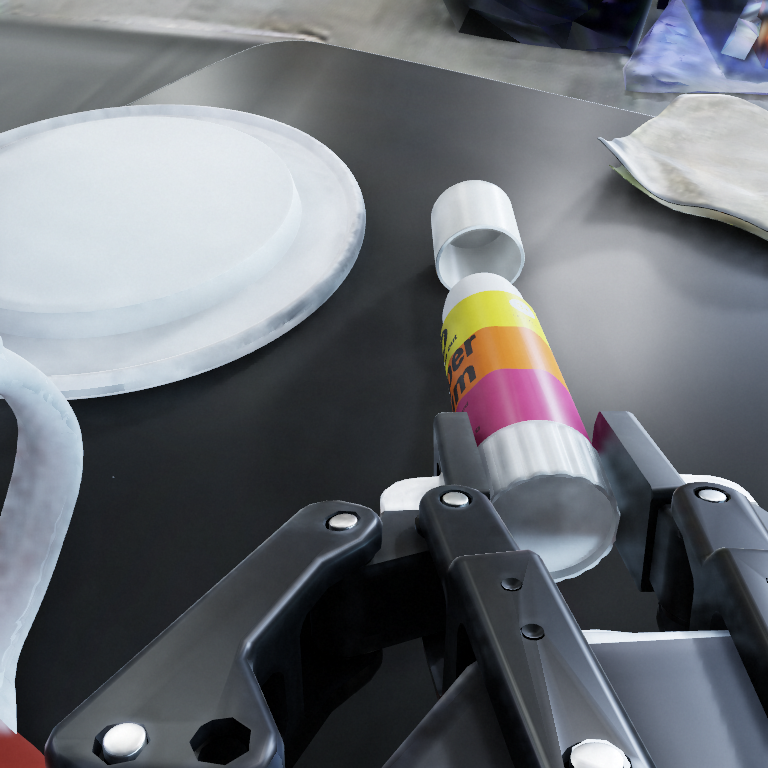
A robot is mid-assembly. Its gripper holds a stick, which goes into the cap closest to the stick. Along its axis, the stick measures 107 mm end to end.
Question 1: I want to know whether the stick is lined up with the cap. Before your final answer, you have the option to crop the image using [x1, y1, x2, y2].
[270, 170, 690, 590]
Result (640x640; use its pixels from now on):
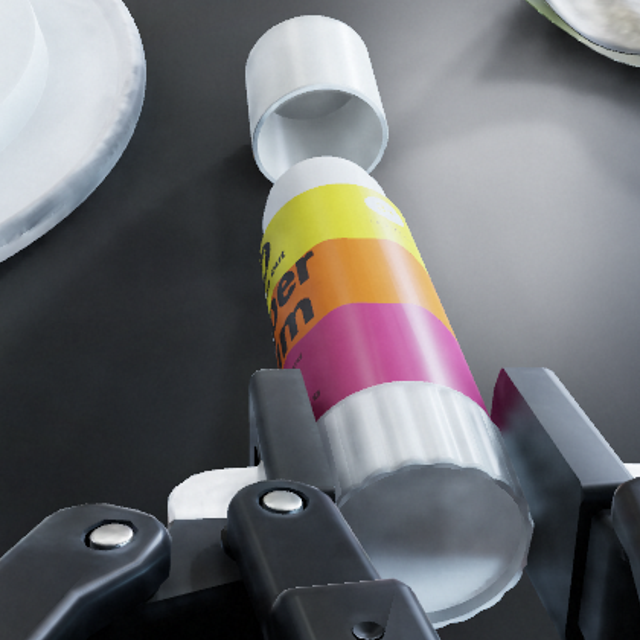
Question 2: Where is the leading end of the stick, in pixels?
(322, 208)
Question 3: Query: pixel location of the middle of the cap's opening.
(320, 142)
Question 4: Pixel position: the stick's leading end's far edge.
(331, 257)
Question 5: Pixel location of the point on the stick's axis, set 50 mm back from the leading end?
(357, 329)
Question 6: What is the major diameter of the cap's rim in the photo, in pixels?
127 px
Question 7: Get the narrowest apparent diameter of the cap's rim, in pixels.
101 px
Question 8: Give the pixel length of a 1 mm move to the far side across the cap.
3.6
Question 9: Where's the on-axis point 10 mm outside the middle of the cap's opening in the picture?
(325, 169)
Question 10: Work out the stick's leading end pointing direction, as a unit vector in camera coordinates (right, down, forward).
[-0.01, -0.51, 0.86]
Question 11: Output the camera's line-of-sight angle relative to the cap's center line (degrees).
36.8°
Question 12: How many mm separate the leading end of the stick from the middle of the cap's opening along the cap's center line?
22.8 mm
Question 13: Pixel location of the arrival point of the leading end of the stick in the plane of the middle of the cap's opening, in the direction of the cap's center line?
(311, 144)
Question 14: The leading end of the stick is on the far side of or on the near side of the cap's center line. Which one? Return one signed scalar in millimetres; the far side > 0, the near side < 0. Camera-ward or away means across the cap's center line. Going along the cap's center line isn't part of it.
0.1
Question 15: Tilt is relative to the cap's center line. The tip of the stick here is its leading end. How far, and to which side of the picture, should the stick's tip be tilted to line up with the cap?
3.0° to the right
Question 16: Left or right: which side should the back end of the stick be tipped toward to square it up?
Left
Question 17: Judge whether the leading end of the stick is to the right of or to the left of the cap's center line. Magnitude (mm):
Left, 2.0 mm
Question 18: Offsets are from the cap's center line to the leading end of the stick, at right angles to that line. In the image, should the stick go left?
No
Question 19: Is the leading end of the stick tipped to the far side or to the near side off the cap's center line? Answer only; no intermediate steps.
Far side
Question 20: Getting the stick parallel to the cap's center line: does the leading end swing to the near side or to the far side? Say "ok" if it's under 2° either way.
Near side
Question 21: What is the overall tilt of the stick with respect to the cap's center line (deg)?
14.5°
